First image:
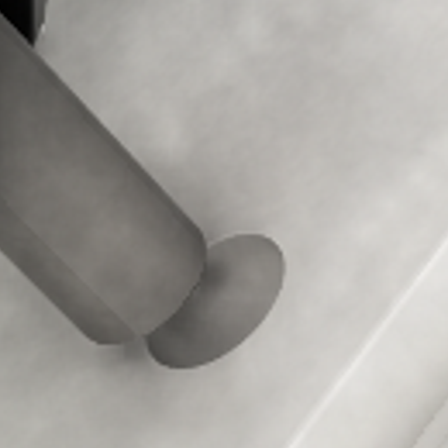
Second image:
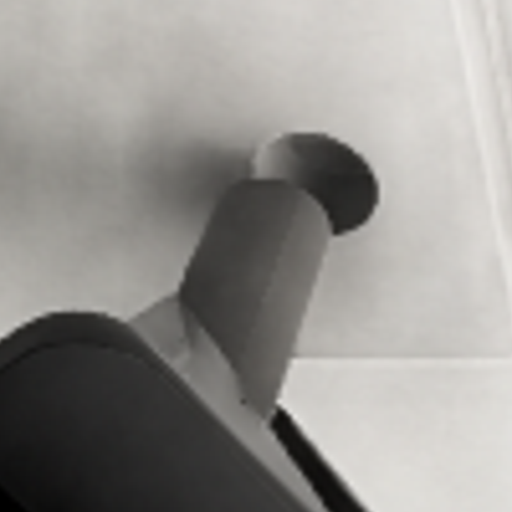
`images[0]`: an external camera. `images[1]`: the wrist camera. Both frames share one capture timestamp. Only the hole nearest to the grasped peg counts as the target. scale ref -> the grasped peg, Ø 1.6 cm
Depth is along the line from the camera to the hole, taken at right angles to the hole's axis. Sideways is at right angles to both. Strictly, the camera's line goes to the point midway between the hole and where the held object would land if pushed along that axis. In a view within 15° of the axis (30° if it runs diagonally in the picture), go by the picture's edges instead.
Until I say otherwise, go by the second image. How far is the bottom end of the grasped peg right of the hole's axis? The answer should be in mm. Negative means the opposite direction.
-3.2

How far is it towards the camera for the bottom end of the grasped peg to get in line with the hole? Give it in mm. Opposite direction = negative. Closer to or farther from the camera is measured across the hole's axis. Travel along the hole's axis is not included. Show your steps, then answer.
The second image: leading end at (272, 223), hole at (314, 185)
The first image: leading end at (143, 283), hole at (213, 299)
Let g be the gap along the axis, d the offset away from the second image's camera, and s the offset to the right in the second image
s ≈ -3.2 mm
In the second image it looks 6.7 mm out along the axis: 0.65 g + 0.76 d + 0.01 s = 6.7
In the first image it looks -4.1 mm across the axis (right is positive): -0.96 d - 0.27 s = -4.1
Solving: g = 4.3 mm, d = 5.2 mm
Answer: 5.2

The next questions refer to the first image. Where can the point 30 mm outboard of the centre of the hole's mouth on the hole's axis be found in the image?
(38, 114)

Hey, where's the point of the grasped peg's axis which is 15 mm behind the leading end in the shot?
(58, 194)

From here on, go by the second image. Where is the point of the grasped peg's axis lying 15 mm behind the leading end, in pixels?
(244, 298)

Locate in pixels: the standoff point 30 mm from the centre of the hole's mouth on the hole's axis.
(252, 338)

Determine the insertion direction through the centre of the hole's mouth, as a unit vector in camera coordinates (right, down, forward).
[0.26, -0.47, 0.84]

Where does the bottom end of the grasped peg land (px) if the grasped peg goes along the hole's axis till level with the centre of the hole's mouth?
(281, 203)

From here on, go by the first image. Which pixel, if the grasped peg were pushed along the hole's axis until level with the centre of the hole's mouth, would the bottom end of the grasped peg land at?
(167, 308)

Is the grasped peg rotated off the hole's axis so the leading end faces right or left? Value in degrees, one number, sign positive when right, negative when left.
0
